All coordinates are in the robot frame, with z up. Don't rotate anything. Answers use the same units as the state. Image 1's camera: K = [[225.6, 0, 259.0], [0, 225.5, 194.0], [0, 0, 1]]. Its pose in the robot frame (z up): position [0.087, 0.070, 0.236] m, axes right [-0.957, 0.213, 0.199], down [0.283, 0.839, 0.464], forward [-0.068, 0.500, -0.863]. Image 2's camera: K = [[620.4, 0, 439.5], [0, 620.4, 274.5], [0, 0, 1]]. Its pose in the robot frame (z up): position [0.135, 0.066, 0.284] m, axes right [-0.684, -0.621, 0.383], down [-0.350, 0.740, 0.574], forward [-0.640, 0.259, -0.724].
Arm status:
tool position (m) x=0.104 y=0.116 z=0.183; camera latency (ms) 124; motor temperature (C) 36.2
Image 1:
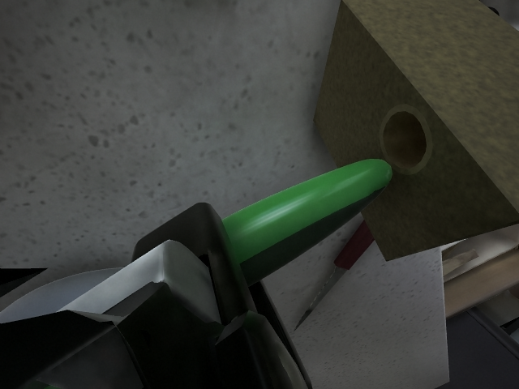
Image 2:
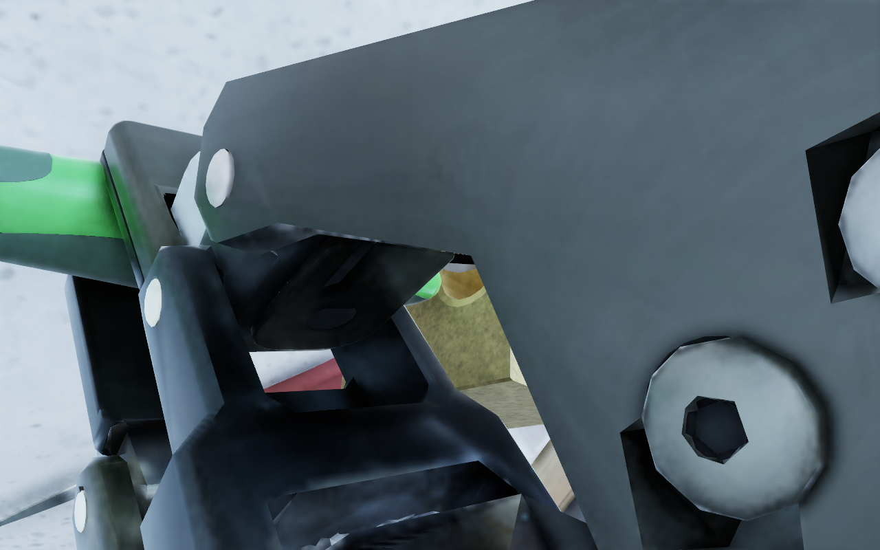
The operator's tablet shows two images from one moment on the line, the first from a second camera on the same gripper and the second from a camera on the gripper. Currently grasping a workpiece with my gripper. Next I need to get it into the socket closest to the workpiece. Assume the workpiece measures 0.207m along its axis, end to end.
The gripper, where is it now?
x=0.104 y=0.116 z=0.183

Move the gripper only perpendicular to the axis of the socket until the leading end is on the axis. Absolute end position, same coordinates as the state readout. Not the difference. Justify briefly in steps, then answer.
Now at x=0.104 y=0.116 z=0.183
Move by x=0.000 y=-0.007 z=0.001
x: 0.104 + 0.000 = 0.104
y: 0.116 - 0.007 = 0.109
z: 0.183 + 0.001 = 0.184
Answer: x=0.104 y=0.109 z=0.184

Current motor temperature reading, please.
36.2 C
